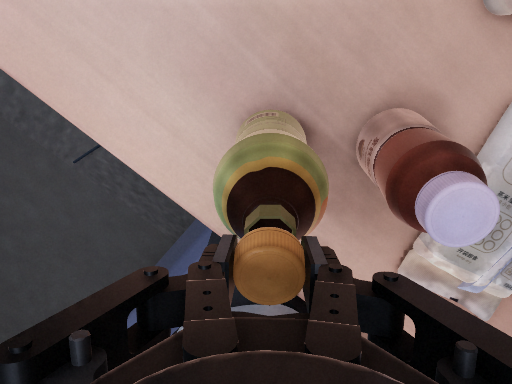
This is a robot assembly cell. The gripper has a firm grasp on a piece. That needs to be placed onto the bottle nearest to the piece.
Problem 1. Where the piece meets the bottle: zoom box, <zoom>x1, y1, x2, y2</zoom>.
<zoom>230, 170, 350, 290</zoom>
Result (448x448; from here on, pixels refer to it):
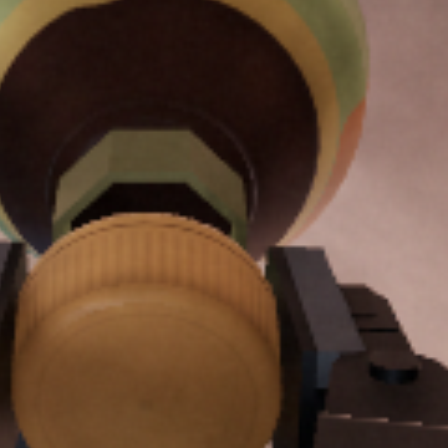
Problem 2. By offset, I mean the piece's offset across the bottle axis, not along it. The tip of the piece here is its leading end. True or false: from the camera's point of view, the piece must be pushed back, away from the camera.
False
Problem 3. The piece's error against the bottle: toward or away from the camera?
Away
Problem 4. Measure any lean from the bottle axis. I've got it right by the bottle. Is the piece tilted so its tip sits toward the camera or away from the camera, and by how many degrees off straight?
Tip toward the camera, 3°
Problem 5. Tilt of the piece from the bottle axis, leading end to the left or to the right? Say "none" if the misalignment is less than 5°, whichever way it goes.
none
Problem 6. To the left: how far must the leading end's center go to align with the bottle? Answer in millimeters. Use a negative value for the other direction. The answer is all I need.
-0.4
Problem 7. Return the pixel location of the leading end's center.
[146, 321]
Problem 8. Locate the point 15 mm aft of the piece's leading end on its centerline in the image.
[145, 398]
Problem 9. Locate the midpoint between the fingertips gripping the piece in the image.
[145, 334]
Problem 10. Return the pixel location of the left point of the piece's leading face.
[16, 318]
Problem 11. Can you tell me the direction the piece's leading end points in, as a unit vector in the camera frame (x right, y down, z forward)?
[0.04, -0.43, 0.90]
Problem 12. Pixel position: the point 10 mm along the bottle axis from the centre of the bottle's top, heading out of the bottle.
[149, 300]
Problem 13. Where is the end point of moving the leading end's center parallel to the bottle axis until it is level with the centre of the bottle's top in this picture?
[147, 281]
